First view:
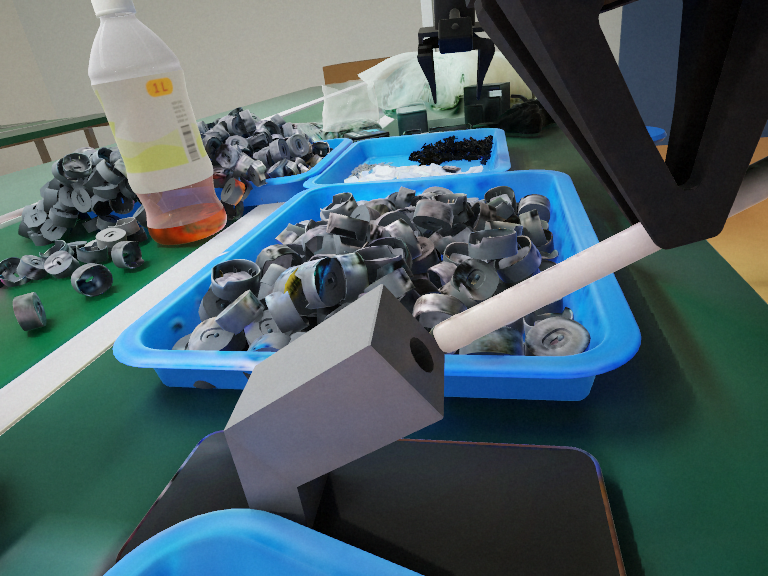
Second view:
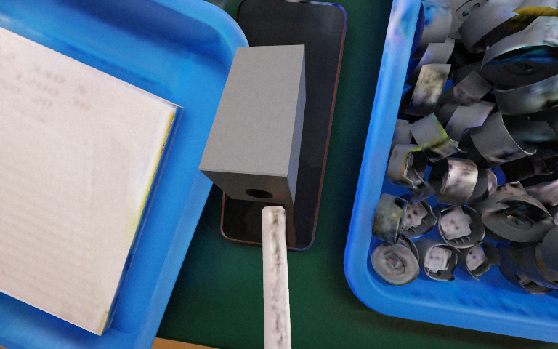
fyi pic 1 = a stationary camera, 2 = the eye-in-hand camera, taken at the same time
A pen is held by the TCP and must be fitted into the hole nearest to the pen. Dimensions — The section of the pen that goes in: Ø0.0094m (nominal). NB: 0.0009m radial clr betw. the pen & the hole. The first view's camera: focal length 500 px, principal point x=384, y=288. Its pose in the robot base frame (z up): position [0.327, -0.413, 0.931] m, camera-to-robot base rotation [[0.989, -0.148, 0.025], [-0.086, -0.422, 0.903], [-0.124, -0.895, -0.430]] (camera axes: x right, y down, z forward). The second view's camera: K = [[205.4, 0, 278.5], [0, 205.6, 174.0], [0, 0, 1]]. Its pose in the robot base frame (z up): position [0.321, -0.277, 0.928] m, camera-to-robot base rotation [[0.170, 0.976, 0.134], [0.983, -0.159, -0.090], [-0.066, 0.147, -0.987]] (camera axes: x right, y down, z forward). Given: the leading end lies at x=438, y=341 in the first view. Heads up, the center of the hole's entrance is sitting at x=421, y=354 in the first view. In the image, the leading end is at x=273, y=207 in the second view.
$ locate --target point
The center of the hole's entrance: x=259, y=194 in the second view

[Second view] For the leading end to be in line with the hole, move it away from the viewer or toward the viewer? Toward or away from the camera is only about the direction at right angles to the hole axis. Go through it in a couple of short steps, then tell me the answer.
The second view: leading end at x=273, y=207, hole at x=259, y=194
The first view: leading end at x=438, y=341, hole at x=421, y=354
Let g be the gap along the axis, d the offset away from the second view's camera, and s the offset to the right in the second view
s ≈ 6.2 mm
In the second view it looks 4.0 mm out along the axis: 0.96 g + 0.29 d - 0.01 s = 4.0
In the first view it looks -1.1 mm across the axis (down is positive): 0.94 d - 0.33 s = -1.1
Solving: g = 3.9 mm, d = 1.0 mm
So: toward
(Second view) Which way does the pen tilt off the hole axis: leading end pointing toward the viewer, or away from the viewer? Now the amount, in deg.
toward, 6°
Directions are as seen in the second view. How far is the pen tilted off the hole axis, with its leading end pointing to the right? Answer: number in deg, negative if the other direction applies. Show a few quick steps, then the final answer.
Leading end at x=273, y=207
30 mm back along its center line: x=275, y=294
If it were straight, that would be at x=259, y=295
The difference has a component of 16.5 px to the right
At about 2.96 px/mm, that's 16.5 / 2.96 = 5.6 mm
Its tail end leans asin(5.6 / 30) = 11° that way, so its leading end points to the left
So: -11
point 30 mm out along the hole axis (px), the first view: x=513, y=304
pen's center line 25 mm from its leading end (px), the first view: x=516, y=302
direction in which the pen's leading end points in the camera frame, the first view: [-0.85, 0.46, 0.23]
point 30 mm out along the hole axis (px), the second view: x=243, y=280
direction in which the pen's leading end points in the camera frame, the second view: [-0.04, -0.96, 0.27]
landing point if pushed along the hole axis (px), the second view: x=274, y=197
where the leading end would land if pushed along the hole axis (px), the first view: x=427, y=347
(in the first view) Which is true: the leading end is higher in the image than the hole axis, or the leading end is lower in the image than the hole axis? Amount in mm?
higher, 1.1 mm
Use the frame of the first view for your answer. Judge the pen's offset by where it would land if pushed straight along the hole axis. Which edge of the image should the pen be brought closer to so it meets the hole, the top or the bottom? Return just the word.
bottom
